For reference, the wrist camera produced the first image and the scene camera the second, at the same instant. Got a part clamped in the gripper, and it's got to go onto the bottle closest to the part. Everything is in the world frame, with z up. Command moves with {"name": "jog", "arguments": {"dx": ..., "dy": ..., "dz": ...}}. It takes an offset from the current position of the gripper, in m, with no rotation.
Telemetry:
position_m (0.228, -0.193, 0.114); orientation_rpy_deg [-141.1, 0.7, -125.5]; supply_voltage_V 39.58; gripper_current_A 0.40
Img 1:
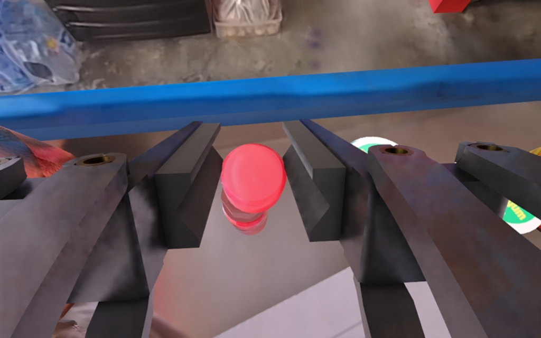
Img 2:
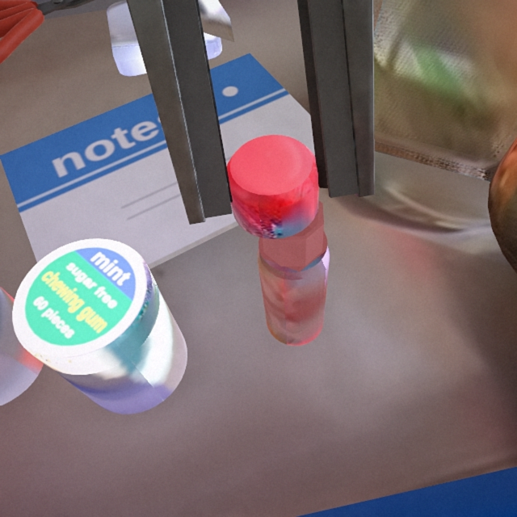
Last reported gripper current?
0.40 A
